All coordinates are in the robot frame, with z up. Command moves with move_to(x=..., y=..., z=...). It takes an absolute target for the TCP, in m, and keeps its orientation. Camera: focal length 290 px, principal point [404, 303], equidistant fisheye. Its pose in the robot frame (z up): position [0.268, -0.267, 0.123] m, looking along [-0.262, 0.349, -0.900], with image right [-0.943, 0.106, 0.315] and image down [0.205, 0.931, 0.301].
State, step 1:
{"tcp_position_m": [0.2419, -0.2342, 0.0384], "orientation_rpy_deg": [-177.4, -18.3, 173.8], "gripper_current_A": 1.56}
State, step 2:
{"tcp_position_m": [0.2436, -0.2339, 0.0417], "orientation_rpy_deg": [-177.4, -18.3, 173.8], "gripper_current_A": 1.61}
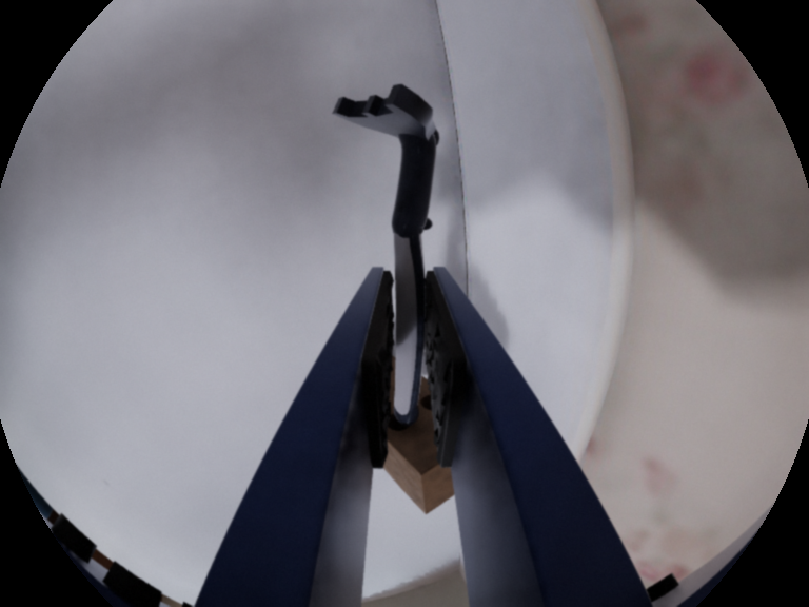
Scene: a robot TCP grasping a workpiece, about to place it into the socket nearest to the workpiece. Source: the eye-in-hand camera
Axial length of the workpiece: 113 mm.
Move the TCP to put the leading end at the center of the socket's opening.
move_to(x=0.2469, y=-0.2321, z=0.0402)
